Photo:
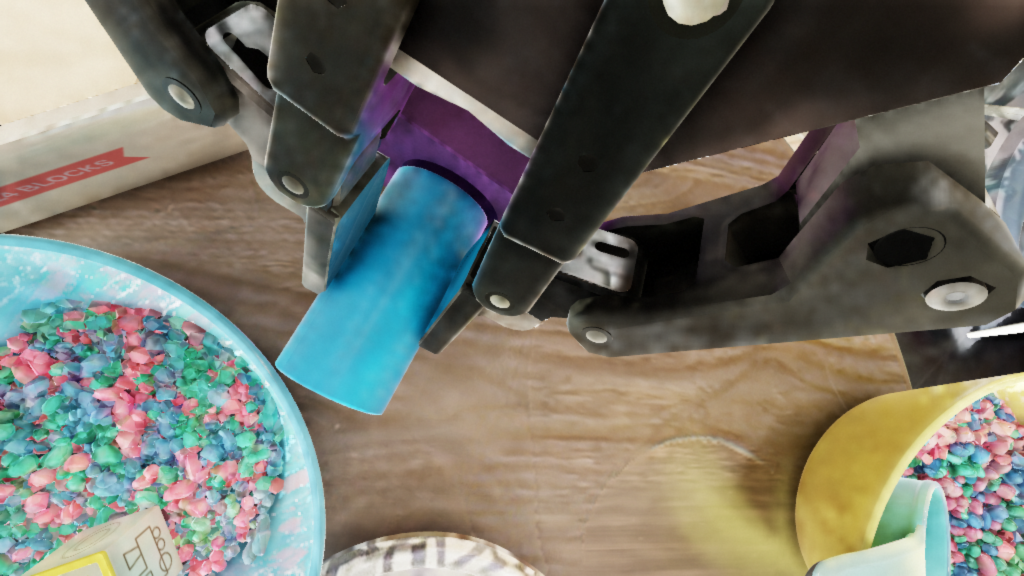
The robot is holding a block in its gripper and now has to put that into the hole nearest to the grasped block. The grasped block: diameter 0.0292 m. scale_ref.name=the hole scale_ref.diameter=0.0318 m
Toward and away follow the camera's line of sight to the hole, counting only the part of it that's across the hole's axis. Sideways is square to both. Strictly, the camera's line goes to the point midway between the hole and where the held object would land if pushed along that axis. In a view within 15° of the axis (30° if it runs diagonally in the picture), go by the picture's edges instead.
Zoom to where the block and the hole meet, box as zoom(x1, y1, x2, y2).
zoom(230, 0, 620, 390)
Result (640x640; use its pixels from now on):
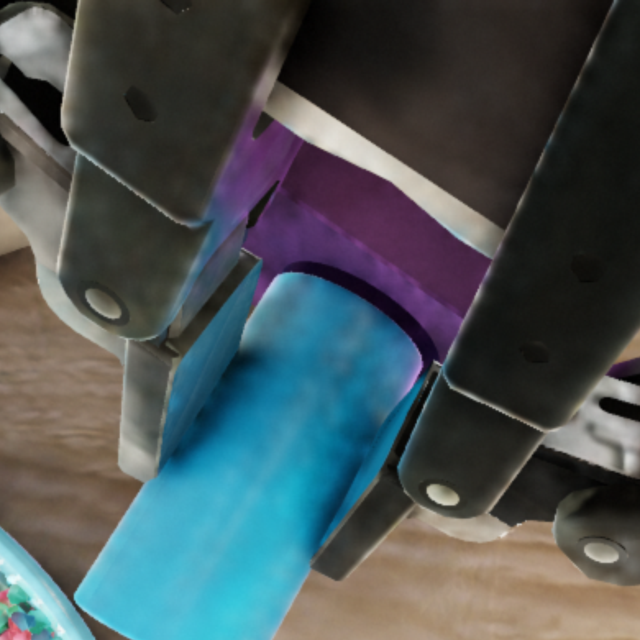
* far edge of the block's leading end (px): (336, 347)
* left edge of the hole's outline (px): (282, 272)
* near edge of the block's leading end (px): (365, 298)
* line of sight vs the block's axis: 70°

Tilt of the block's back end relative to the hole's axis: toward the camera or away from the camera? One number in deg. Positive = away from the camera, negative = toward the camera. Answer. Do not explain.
3
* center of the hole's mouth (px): (360, 323)

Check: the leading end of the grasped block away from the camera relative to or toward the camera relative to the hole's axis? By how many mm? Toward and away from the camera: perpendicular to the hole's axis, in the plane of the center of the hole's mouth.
toward, 2.5 mm
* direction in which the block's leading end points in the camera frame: [0.44, -0.86, 0.24]

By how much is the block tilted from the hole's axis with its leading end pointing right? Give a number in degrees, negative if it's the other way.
-1

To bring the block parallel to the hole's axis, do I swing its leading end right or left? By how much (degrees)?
right, 1°
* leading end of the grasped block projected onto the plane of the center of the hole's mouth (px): (356, 314)
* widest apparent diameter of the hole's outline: 182 px
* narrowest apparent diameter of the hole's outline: 70 px
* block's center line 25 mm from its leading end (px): (277, 447)
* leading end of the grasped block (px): (349, 325)
